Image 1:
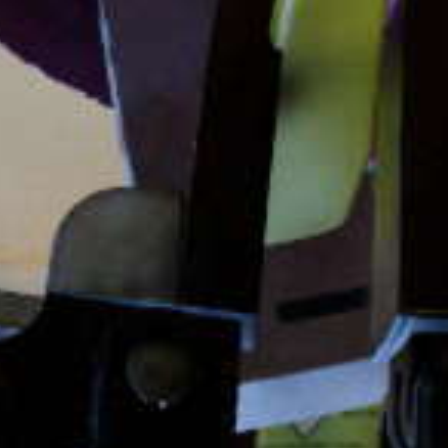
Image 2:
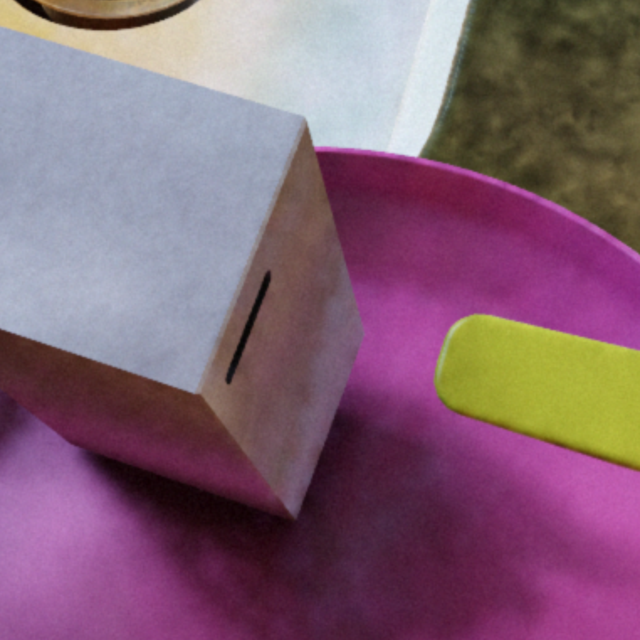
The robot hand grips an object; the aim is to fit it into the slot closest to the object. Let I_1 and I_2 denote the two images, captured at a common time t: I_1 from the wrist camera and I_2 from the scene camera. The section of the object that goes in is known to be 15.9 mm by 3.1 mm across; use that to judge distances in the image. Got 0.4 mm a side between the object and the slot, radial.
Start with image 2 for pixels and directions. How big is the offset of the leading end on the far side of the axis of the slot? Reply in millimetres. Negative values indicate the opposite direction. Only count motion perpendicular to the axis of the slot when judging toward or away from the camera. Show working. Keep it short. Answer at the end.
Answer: Image 2: leading end at (439, 354), slot at (248, 327)
Image 1: leading end at (295, 231), slot at (327, 304)
Let g be the gap along the axis, d the offset away from image 2's camera, and s the offset downward in image 2
s ≈ -4.4 mm
In image 2 it looks 26.0 mm out along the axis: 0.97 g + 0.25 d = 26.0
In image 1 it looks -7.9 mm across the axis (right is positive): -0.74 d + 0.67 s = -7.9
Solving: g = 25.1 mm, d = 6.7 mm
Answer: 6.7
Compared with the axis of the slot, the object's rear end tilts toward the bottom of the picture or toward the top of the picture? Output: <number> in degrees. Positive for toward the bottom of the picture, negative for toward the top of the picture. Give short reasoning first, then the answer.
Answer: Leading end at (439, 354)
20 mm back along its center line: (581, 395)
If it were straight, that would be at (579, 399)
The difference has a component of 4.4 px toward the top of the picture
At about 7.42 px/mm, that's 4.4 / 7.42 = 0.6 mm
Its rear end leans asin(0.6 / 20) = 2° that way, so its leading end points toward the bottom of the picture
Answer: -2
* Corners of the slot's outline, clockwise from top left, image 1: (274, 303), (373, 284), (379, 304), (280, 324)
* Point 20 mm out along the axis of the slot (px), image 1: (340, 268)
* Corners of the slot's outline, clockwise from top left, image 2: (268, 267), (272, 276), (229, 386), (224, 379)
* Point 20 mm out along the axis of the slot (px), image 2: (387, 372)
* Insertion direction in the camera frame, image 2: [-0.94, -0.31, 0.16]
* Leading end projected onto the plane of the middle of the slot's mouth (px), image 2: (269, 300)
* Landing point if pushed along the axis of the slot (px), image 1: (283, 282)
